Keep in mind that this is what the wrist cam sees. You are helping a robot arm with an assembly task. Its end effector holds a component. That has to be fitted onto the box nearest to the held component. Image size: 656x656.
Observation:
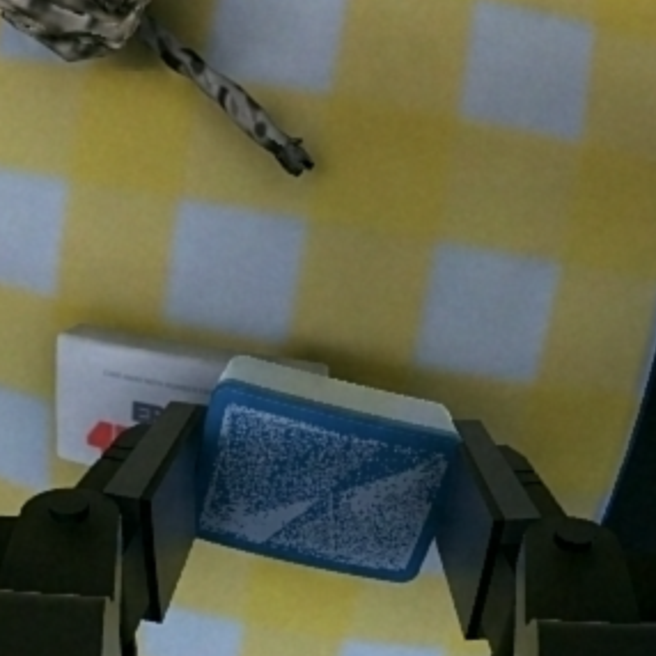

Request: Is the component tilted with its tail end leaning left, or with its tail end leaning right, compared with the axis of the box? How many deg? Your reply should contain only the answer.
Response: 0°
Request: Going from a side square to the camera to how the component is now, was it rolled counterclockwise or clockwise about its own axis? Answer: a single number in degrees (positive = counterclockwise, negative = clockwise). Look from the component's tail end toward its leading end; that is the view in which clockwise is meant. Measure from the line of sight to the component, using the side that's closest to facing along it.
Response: -13
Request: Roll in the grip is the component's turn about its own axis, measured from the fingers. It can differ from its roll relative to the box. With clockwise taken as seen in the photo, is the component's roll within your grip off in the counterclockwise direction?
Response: No
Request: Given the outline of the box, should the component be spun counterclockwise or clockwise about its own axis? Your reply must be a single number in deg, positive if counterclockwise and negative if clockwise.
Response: +7
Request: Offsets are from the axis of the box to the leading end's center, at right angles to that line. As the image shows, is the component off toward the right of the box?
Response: Yes
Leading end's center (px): [322, 448]
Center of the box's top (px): [179, 426]
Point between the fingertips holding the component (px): [321, 473]
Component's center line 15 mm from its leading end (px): [321, 485]
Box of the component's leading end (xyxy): [204, 350, 447, 529]
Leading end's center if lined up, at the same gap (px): [172, 437]
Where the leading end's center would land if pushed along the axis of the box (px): [322, 435]
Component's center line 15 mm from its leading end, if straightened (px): [321, 484]
